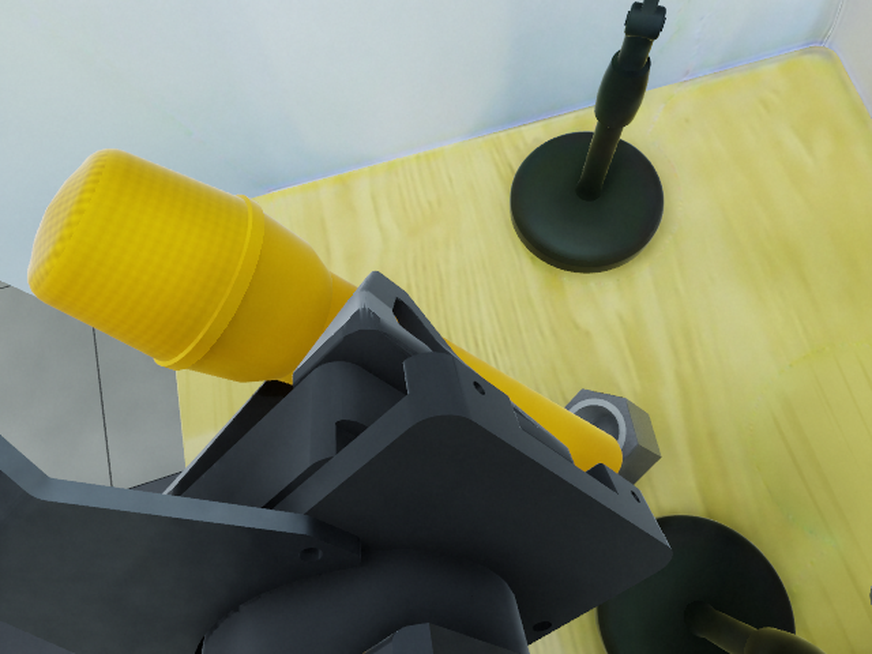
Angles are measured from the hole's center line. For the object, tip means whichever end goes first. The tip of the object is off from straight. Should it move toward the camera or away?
away
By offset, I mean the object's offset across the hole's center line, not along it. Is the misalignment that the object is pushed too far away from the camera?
No
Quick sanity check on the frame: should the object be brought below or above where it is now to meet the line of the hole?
Above
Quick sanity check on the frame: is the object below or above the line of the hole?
Below
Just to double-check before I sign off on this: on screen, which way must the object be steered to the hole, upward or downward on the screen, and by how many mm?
Upward, 10.4 mm
